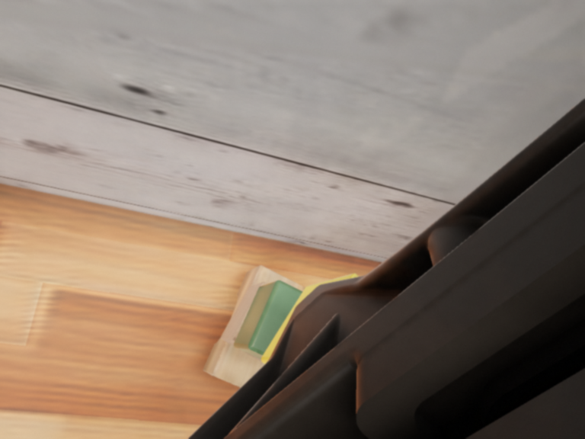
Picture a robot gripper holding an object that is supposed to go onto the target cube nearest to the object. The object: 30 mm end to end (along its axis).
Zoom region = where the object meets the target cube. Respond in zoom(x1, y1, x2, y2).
zoom(170, 209, 400, 439)
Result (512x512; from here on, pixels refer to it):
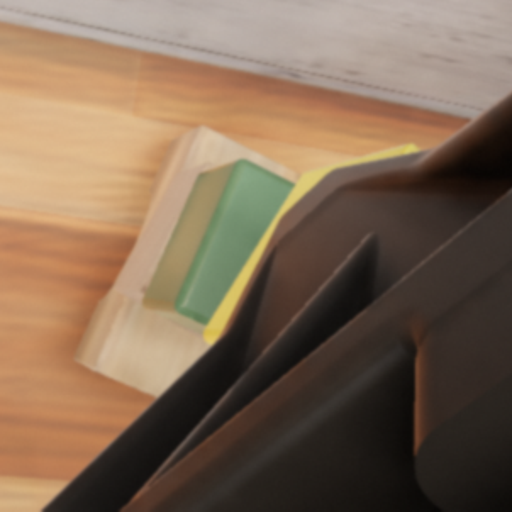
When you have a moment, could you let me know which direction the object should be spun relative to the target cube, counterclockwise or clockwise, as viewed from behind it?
Counterclockwise
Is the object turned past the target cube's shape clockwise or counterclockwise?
clockwise
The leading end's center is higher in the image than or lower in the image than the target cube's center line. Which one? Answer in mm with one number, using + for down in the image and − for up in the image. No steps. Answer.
6.4
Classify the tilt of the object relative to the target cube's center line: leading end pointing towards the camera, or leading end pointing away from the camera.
towards
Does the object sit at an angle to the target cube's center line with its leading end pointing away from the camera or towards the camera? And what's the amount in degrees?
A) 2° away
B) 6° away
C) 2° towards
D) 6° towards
D
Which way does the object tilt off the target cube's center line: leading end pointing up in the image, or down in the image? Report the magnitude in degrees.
down, 3°
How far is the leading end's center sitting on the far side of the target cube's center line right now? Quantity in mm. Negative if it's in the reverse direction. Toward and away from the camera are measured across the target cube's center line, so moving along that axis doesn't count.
-4.3
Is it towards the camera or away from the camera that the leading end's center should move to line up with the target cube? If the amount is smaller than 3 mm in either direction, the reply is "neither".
away
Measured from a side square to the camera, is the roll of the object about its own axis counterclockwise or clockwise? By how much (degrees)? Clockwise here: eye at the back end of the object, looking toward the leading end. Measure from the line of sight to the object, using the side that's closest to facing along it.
clockwise, 35°
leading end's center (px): (327, 307)
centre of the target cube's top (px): (277, 264)
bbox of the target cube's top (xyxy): [172, 154, 373, 376]
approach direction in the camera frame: [-0.33, 0.22, 0.92]
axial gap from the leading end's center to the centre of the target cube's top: 34.1 mm
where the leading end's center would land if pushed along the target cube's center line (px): (253, 300)
